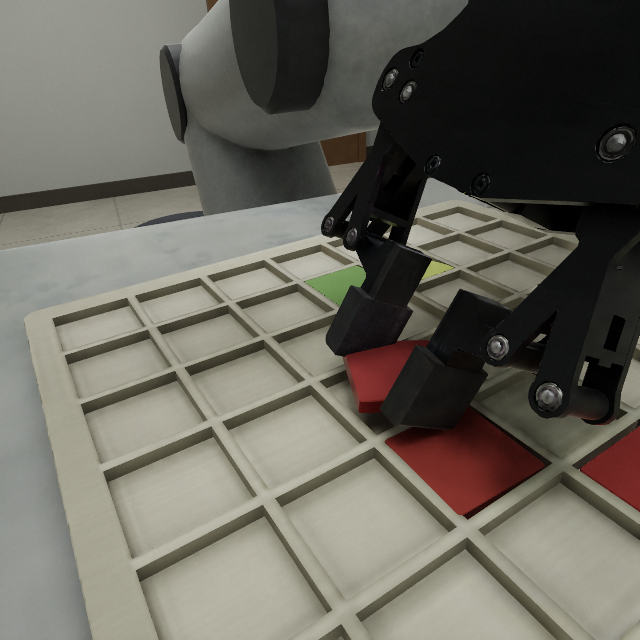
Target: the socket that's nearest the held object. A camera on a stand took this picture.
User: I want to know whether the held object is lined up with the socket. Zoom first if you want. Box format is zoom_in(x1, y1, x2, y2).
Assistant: zoom_in(280, 220, 560, 500)
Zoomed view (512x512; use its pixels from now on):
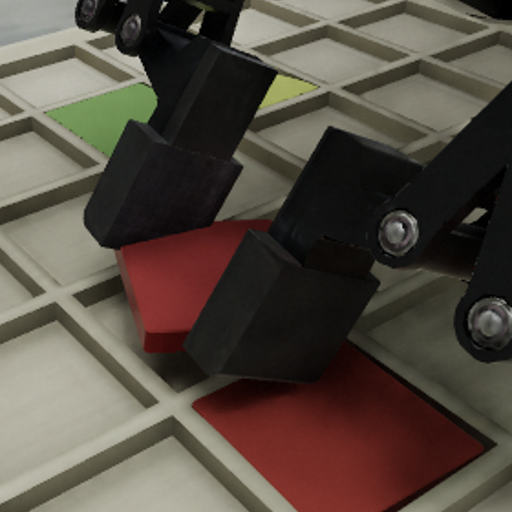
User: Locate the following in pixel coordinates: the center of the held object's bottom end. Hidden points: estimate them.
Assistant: (212, 290)
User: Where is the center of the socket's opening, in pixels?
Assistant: (193, 307)
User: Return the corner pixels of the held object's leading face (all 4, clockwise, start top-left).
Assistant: (111, 243), (268, 238), (327, 344), (143, 353)
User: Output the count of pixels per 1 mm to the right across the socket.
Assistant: 6.7
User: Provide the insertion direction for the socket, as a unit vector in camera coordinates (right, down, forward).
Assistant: [0.04, 0.86, 0.50]
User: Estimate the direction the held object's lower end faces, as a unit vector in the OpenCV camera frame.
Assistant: [-0.05, 0.86, 0.51]
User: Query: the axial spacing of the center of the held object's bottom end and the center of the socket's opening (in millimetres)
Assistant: 3.4
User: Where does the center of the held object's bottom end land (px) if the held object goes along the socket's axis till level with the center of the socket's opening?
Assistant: (211, 308)
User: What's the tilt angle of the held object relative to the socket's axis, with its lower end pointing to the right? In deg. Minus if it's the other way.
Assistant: -5.5
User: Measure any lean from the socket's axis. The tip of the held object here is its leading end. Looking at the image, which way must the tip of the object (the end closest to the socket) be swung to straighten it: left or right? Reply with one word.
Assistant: right
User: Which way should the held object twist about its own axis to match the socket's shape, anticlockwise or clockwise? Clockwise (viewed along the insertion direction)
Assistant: Anticlockwise
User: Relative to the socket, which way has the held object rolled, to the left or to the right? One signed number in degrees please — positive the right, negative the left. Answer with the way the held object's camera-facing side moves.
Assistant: -24.7
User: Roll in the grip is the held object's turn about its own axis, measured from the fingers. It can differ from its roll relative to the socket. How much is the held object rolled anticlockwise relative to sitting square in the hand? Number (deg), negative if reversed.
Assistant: -17.4
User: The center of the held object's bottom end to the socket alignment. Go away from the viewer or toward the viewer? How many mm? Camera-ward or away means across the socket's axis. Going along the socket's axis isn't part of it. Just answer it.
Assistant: 0.1 mm away
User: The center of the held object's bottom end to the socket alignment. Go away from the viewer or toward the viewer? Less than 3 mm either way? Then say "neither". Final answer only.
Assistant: neither
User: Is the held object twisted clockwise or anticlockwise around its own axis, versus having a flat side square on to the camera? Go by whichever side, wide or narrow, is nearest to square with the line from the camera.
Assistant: Anticlockwise
